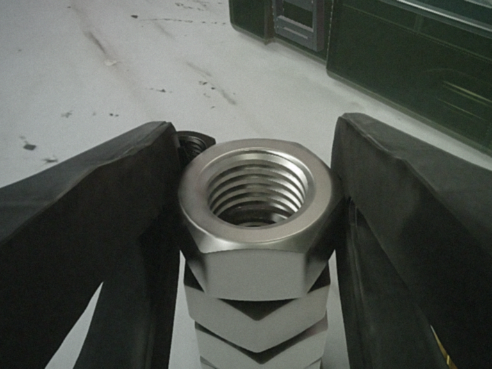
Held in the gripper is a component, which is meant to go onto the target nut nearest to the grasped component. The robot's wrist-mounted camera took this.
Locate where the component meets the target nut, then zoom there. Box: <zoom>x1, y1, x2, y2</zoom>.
<zoom>140, 109, 400, 369</zoom>
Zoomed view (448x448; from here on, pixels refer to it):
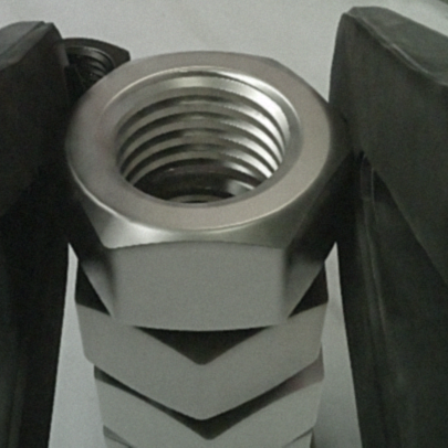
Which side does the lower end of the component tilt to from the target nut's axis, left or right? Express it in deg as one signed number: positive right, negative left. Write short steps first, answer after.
Lower end at (202, 226)
10 mm back along its center line: (198, 148)
If it were straight, that would be at (201, 148)
The difference has a component of 2.5 px left
At about 11.81 px/mm, that's 2.5 / 11.81 = 0.2 mm
Its rear end leans asin(0.2 / 10) = 1° that way, so its lower end points right
=> 1
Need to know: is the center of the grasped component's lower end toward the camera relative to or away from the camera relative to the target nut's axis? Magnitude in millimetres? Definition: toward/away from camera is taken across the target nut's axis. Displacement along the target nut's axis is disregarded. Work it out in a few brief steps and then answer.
Lower end at (202, 226), target nut at (198, 232)
Gap along the axis ≈ 2.7 mm
Pushed straight on, it lands at (202, 245)
Its miss has a component of 12.7 px toward the camera
Scale that way ≈ 8.0 px/mm
Offset = 12.7 / 8.0 = 1.6 mm
=> 1.6 mm toward
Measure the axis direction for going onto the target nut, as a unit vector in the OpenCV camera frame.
[0.02, 0.74, 0.67]
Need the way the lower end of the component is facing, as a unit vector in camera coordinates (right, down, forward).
[0.04, 0.74, 0.67]
